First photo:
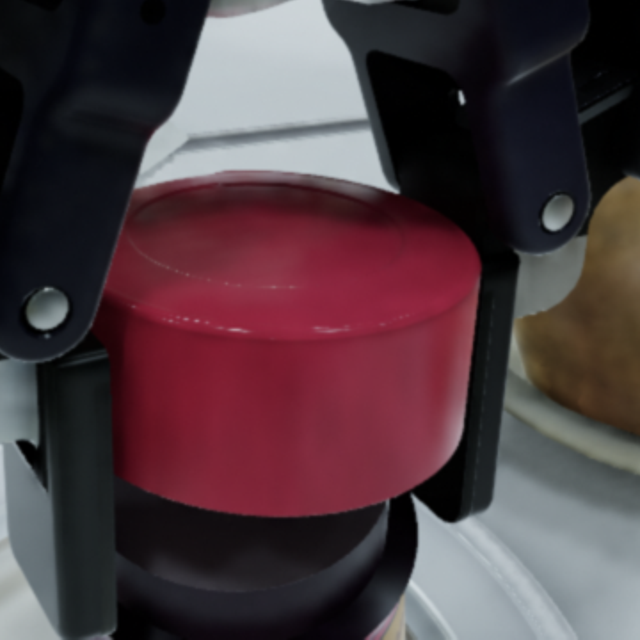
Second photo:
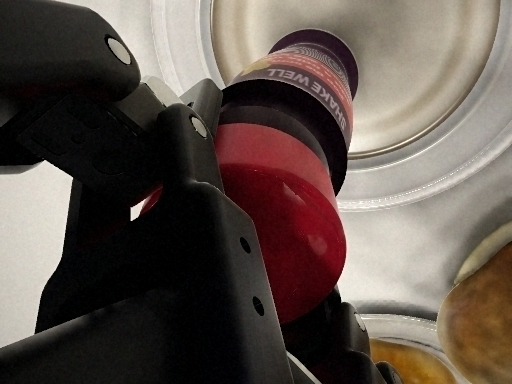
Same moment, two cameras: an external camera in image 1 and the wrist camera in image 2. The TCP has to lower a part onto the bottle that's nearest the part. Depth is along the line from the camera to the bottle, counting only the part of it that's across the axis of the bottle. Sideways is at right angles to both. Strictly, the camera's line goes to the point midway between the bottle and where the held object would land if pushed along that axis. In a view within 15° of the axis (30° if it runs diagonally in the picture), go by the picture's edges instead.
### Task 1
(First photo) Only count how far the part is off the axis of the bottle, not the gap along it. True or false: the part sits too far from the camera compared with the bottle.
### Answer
False
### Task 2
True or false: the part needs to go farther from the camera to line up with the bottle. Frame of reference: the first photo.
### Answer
True
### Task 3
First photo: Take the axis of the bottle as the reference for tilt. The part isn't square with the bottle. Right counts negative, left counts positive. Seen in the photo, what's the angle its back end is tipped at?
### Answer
-3°
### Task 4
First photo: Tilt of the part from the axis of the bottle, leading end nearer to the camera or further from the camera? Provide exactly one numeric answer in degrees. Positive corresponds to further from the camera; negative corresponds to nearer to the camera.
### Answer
-14
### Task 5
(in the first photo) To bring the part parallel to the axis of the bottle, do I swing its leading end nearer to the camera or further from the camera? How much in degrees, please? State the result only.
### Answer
Further, 14 degrees
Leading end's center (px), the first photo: x=255, y=393
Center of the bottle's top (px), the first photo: x=229, y=454
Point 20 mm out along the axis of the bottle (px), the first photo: x=225, y=342
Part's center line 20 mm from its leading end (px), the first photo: x=262, y=246
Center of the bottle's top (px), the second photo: x=257, y=175
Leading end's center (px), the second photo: x=242, y=207
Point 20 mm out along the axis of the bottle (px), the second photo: x=237, y=211
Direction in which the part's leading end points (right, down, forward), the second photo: [0.01, -0.52, 0.85]
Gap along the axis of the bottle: 12.5 mm
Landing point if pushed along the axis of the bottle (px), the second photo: x=254, y=185
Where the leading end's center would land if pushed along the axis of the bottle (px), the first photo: x=256, y=462
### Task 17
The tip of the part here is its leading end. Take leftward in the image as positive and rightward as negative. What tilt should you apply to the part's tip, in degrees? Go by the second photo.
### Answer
-13°
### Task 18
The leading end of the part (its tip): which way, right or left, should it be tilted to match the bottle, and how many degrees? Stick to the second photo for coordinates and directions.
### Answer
Right, 13°
